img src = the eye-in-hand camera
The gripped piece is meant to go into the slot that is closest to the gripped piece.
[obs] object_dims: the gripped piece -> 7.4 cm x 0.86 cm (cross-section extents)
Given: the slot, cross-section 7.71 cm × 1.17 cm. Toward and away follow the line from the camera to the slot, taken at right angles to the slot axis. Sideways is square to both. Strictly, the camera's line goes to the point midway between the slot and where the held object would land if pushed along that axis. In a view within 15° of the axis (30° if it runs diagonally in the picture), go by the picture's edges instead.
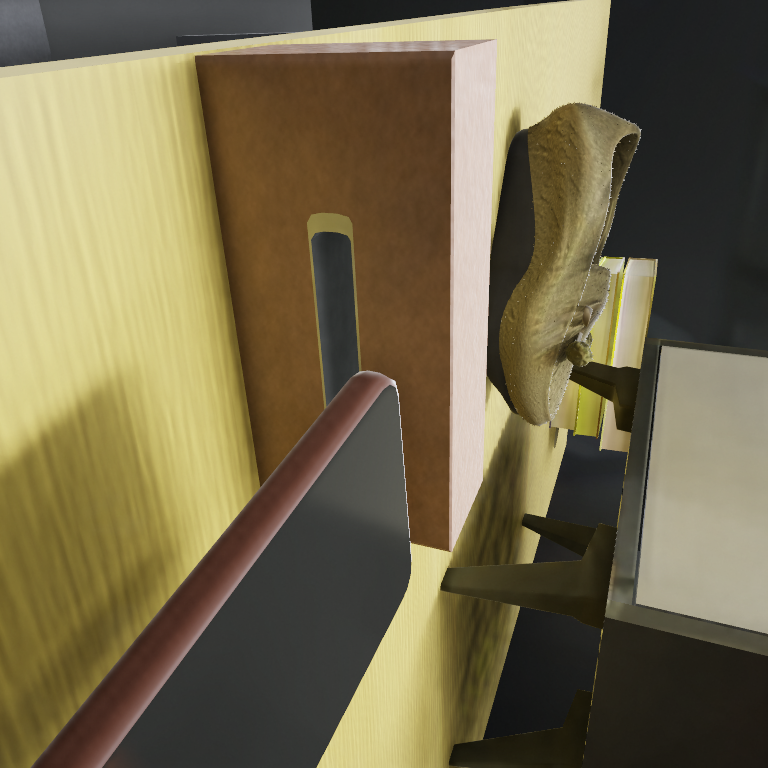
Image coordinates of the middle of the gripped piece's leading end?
x=393, y=478

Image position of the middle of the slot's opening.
x=340, y=362

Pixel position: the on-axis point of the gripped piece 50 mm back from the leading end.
x=292, y=641

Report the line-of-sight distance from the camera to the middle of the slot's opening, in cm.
20.6 cm

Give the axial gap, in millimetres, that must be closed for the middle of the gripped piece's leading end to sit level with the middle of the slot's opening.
30.8 mm

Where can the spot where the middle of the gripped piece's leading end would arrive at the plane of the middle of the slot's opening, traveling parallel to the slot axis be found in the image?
x=430, y=417

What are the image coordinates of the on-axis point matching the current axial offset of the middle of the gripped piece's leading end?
x=290, y=414

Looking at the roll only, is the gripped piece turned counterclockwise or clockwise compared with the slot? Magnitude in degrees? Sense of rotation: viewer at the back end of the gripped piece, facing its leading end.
Clockwise, 1 deg

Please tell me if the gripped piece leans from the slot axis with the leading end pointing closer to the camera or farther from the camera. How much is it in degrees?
Closer, 8 deg

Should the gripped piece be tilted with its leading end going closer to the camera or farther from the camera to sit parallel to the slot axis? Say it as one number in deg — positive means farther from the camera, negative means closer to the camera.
8

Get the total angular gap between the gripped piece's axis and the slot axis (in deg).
8 deg
